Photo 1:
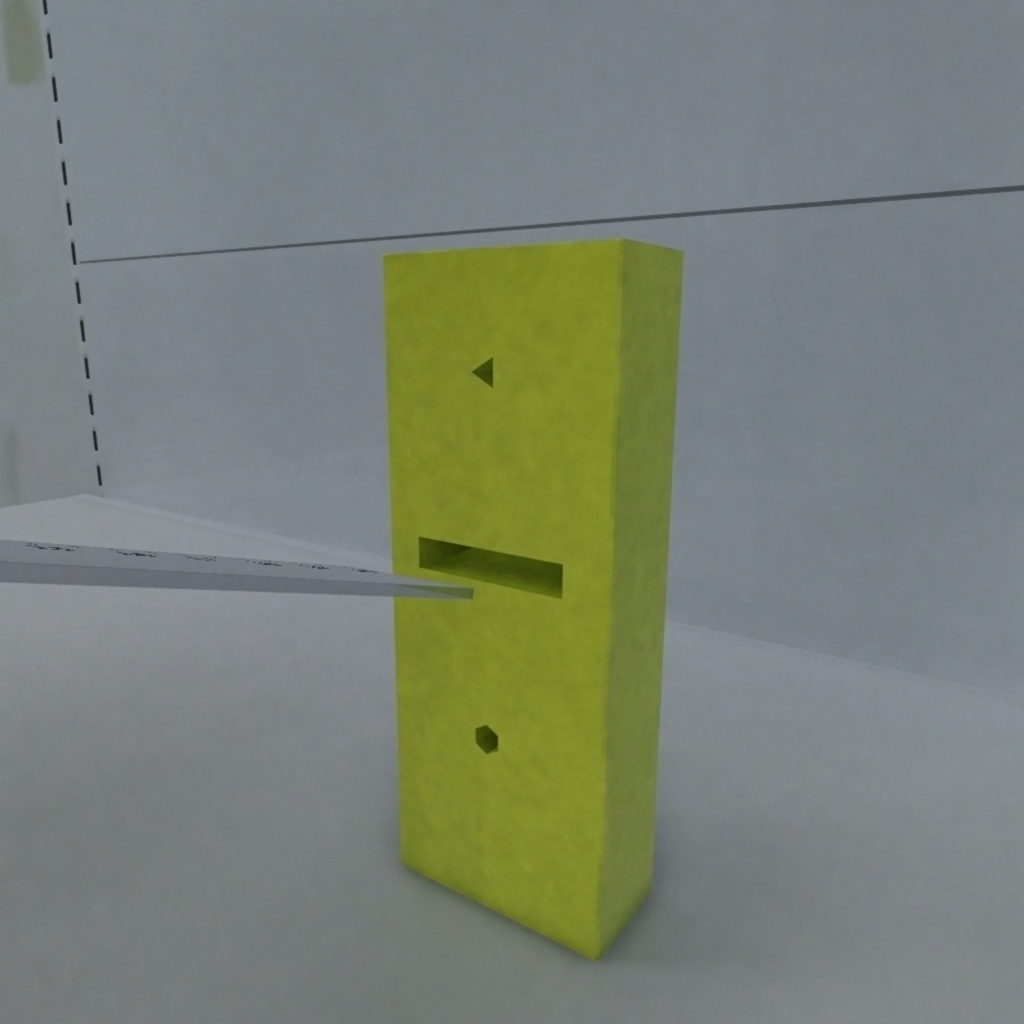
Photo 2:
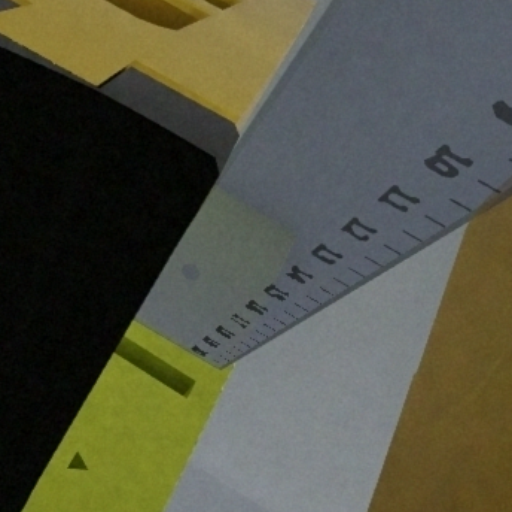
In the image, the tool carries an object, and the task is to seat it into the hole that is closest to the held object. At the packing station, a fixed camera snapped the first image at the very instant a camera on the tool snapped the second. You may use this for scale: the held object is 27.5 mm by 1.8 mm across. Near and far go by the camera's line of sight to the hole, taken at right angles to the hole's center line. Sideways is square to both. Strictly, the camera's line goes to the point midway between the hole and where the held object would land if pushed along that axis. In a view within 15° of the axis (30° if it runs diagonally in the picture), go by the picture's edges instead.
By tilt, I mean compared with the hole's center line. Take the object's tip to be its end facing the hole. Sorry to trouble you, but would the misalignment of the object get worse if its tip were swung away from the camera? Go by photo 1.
Yes

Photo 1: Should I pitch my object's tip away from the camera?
No.

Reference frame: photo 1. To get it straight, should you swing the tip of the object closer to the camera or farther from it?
closer

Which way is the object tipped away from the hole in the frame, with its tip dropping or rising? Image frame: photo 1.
dropping

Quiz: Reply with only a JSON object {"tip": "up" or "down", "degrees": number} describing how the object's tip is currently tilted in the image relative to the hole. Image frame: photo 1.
{"tip": "down", "degrees": 16}

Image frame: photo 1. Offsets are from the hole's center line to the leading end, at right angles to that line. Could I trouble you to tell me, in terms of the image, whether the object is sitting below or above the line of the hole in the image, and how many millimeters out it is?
Above, 2 mm

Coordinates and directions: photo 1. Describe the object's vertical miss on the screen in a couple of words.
Too far up

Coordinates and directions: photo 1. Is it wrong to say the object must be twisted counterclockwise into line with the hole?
Yes

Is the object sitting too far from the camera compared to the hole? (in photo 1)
Yes

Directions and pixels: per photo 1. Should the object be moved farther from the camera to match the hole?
No

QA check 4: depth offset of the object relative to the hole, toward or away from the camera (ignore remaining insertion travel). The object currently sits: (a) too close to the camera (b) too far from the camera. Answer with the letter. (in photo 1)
b
